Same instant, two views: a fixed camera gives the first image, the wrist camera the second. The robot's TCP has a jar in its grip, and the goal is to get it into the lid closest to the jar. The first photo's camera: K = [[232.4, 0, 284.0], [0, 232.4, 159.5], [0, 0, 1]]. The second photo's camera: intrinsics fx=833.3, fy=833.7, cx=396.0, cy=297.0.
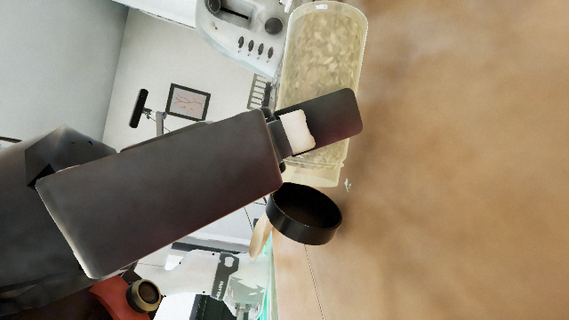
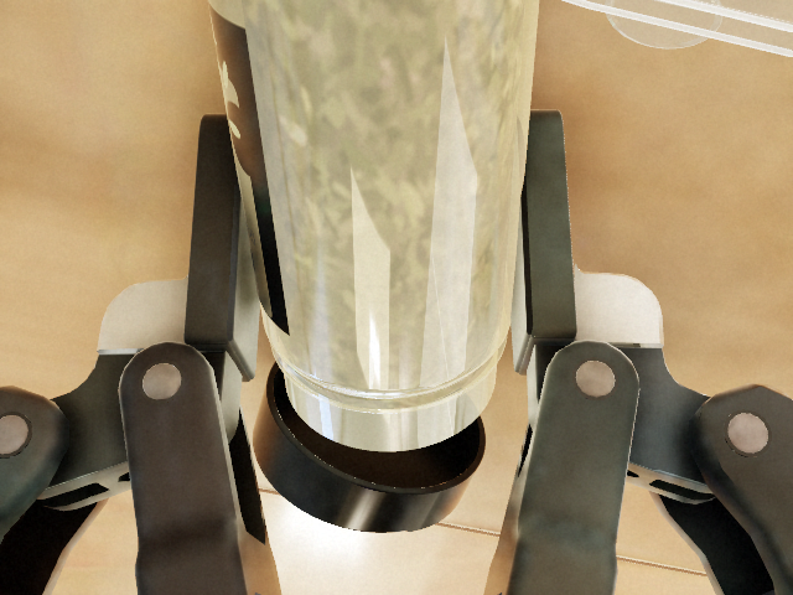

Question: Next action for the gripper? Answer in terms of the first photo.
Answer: Swing the jar's back end 14.1° to the right and 15.4° toward the viewer, pivoting on its leading end. Move the jar 6.7 mm to the right. Then guide it straight in.
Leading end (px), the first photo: x=304, y=178
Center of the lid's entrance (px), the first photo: x=306, y=202
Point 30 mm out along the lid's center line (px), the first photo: x=326, y=158
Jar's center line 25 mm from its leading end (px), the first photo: x=310, y=135
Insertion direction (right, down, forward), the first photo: [-0.31, 0.87, 0.38]
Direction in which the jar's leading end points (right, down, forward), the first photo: [-0.14, 0.99, 0.09]
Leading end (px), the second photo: x=390, y=369
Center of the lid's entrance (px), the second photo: x=379, y=405
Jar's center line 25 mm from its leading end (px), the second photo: x=385, y=259
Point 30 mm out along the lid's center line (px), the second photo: x=429, y=281
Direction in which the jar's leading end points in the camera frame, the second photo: [0.03, 0.77, 0.64]
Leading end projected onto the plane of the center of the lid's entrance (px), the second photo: x=368, y=425
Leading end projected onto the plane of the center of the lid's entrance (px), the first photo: x=296, y=198
